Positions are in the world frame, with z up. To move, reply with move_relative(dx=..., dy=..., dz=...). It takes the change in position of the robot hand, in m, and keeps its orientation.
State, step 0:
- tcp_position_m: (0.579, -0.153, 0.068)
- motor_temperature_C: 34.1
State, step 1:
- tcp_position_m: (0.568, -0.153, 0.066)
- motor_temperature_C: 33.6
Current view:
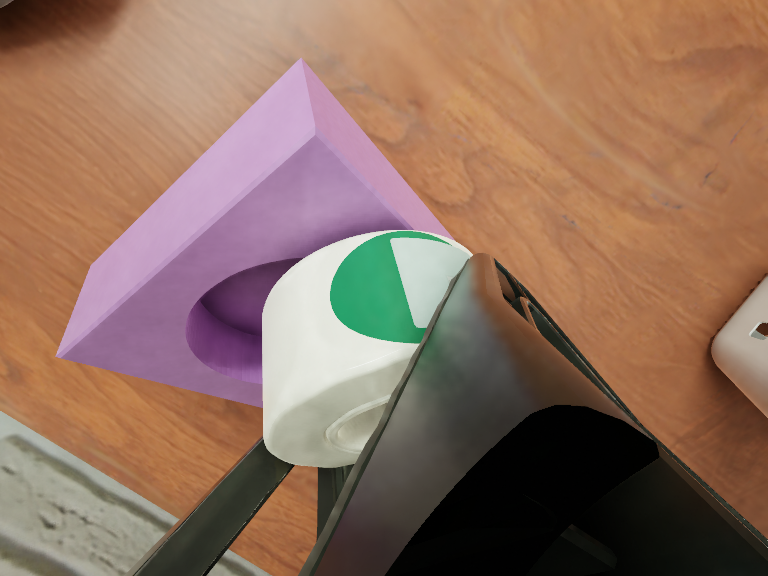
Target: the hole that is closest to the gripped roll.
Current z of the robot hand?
0.066
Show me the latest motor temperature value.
33.6 C
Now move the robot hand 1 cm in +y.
move_relative(dx=0.000, dy=0.010, dz=0.000)
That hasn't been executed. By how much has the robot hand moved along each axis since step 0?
(-0.011, 0.000, -0.002)
